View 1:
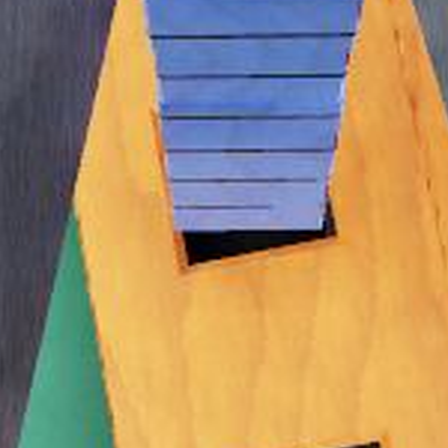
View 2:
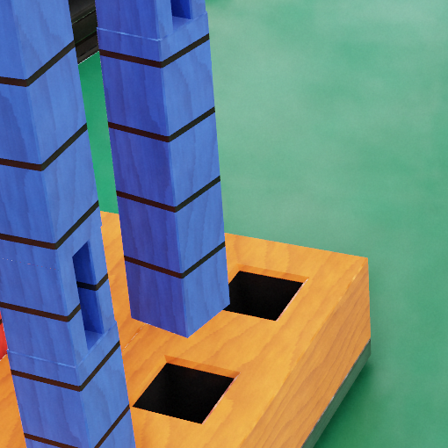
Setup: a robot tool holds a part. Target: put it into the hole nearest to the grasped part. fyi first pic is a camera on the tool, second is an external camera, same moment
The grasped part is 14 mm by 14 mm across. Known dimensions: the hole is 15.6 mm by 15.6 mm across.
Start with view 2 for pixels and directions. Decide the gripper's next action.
Tilt the part's tail end 2° toward the camera, pivoting on its lower end. Twist it 10° counterclockwise, as seen from its tail end. Shift the part 1.4 mm left and 1.6 mm toward the camera. Then slide it straight in.
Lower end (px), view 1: (247, 156)
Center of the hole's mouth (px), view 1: (248, 174)
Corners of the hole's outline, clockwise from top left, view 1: (155, 112), (311, 82), (343, 237), (184, 269)
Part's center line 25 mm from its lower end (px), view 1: (248, 105)
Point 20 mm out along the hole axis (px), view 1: (247, 130)
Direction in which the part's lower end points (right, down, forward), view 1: [-0.01, 0.35, 0.94]
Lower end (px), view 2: (180, 311)
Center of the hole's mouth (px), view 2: (183, 388)
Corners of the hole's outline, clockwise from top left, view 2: (165, 356), (237, 373), (202, 422), (128, 403)
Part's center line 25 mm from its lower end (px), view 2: (169, 199)
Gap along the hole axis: 17.7 mm
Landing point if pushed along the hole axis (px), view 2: (189, 383)
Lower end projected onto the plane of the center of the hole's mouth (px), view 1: (248, 194)

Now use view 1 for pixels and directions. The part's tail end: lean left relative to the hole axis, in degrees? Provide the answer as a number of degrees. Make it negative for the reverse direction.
-1
